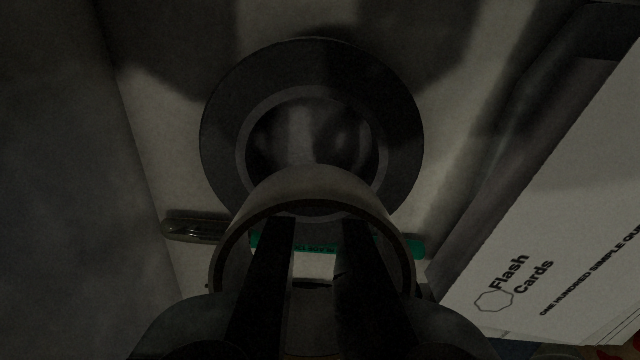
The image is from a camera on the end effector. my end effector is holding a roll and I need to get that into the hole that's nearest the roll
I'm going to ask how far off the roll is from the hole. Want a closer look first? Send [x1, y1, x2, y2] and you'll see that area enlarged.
[160, 20, 500, 360]
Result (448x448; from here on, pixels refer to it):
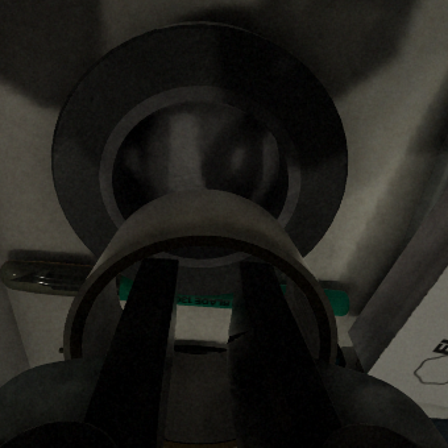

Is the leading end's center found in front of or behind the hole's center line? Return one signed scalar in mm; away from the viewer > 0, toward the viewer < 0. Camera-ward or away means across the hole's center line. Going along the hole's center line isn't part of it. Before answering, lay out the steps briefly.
Leading end at [201, 284], hole at [200, 190]
Gap along the axis ≈ 26.1 mm
Pushed straight in, it lands at [202, 222]
Its miss has a component of 32.2 px away from the viewer
Scale that way ≈ 3.03 px/mm
Offset = 32.2 / 3.03 = 10.6 mm
Final answer: +10.6

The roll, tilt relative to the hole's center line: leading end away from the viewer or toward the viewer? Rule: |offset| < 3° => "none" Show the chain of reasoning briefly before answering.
Leading end at [201, 284]
20 mm back along its center line: [201, 343]
If it were straight, that would be at [200, 362]
The difference has a component of 16.4 px toward the viewer
At about 3.71 px/mm, that's 16.4 / 3.71 = 4.4 mm
Its back end leans asin(4.4 / 20) = 13° that way, so its leading end points away from the viewer
Final answer: Away
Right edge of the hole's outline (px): [287, 192]
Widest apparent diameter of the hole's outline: 177 px
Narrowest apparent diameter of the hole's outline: 158 px
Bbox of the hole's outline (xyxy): [111, 101, 288, 258]
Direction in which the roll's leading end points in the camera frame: [-0.03, -0.31, 0.95]
